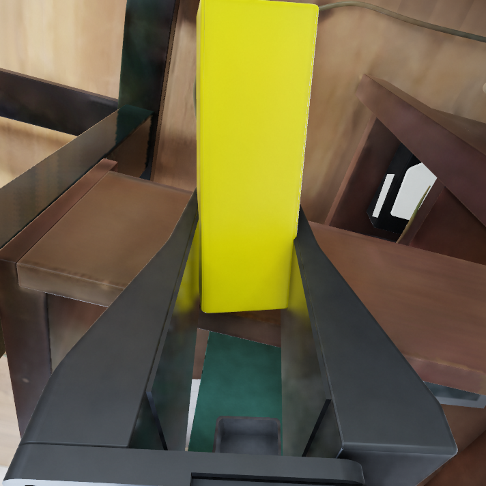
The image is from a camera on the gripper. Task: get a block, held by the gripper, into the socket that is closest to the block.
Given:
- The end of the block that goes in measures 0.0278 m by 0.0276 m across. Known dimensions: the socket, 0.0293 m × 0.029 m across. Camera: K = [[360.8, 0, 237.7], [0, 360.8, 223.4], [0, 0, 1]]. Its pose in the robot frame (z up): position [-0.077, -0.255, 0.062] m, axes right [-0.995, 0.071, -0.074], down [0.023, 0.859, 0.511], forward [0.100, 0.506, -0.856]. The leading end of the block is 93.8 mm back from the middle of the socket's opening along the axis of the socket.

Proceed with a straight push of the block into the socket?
No. Tilt the block's rear end 7 degrees to the left and 9 degrees nearer to the camera, pivoting on its leading end. Twist it 13 degrees clockwise, as seen from its rear end. Shift the block 4 mm to the left and 3 mm nearer to the camera. Then push it straight in.
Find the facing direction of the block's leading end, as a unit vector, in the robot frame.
[0.10, 0.98, 0.16]
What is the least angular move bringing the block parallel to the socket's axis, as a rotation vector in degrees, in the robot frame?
[-9, 0, 6]
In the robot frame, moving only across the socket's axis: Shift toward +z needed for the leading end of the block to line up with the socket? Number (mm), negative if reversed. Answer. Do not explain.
3
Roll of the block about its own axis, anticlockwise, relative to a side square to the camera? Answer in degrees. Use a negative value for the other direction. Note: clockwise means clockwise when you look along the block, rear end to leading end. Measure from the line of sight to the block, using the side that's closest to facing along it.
10
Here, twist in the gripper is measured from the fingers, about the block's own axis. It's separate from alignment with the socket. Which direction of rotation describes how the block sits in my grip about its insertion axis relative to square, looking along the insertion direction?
Counterclockwise
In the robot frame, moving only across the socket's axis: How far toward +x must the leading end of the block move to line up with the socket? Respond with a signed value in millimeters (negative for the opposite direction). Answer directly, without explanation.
3
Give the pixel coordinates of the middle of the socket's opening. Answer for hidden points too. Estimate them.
[246, 450]
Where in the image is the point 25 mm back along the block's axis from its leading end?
[243, 218]
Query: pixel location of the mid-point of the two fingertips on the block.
[247, 200]
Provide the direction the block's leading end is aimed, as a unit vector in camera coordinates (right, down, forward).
[-0.04, 0.93, 0.37]
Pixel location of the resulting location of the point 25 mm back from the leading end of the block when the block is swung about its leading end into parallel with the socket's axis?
[234, 224]
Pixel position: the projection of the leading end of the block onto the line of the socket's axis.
[229, 295]
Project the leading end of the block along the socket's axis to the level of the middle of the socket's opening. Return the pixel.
[253, 442]
